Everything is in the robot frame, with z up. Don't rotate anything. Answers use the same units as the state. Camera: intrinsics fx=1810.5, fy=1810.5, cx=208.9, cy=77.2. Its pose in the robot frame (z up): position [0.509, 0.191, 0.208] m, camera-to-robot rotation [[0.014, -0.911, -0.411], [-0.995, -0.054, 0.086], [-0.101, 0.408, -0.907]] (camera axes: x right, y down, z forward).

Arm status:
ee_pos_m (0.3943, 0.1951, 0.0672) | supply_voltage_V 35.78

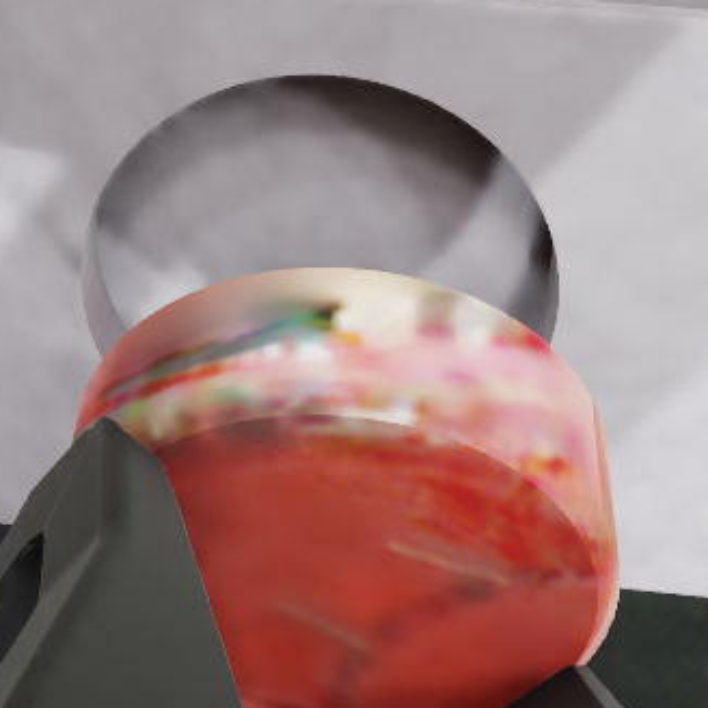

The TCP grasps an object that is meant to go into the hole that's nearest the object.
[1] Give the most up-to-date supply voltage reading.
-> 35.78 V

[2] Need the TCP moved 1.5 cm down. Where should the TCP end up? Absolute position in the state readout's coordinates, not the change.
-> (0.3943, 0.1951, 0.0522)
